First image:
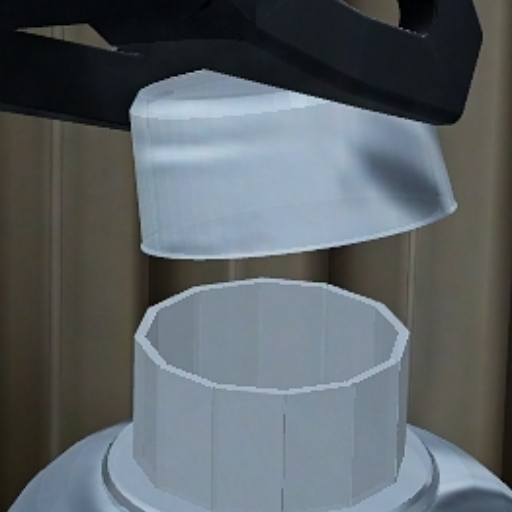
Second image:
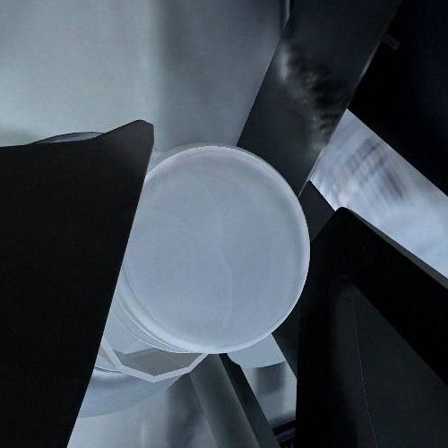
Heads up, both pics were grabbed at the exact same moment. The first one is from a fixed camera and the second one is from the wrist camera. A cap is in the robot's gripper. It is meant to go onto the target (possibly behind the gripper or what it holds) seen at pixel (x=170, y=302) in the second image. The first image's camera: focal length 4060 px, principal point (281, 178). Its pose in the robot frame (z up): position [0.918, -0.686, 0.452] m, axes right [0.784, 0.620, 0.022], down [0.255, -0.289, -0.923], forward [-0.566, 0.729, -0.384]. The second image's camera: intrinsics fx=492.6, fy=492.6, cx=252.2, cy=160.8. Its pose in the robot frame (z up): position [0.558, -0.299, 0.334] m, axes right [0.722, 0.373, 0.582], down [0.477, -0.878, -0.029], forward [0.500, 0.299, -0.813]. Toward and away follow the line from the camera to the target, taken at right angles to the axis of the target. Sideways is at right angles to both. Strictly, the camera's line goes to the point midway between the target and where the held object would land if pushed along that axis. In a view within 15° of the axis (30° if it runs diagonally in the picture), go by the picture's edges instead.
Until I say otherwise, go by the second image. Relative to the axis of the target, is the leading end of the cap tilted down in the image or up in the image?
Down

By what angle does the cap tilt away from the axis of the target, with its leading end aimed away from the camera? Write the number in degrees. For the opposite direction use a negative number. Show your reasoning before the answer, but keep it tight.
Leading end at (194, 251)
20 mm back along its center line: (226, 243)
If it were straight, that would be at (246, 263)
The difference has a component of 23.0 px towards the camera
At about 4.4 px/mm, that's 23.0 / 4.4 = 5.2 mm
Its rear end leans asin(5.2 / 20) = 15° that way, so its leading end points away from the camera
So: 15

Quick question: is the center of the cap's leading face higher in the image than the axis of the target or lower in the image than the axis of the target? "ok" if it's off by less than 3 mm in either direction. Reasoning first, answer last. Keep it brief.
Leading end at (194, 251), target at (170, 302)
Gap along the axis ≈ 10.2 mm
Pushed straight on, it lands at (173, 246)
Its miss has a component of 54.1 px up in the image
Scale that way ≈ 4.34 px/mm
Offset = 54.1 / 4.34 = 12.5 mm
So: Higher
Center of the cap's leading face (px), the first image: (298, 225)
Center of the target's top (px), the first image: (272, 333)
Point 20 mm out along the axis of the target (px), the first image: (275, 194)
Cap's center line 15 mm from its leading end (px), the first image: (284, 114)
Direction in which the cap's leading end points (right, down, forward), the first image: [0.13, 0.98, 0.15]
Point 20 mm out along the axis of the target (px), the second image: (214, 322)
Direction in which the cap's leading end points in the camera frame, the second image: [-0.40, 0.24, 0.89]
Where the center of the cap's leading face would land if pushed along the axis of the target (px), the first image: (297, 294)

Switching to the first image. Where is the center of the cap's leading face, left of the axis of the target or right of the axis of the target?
Right
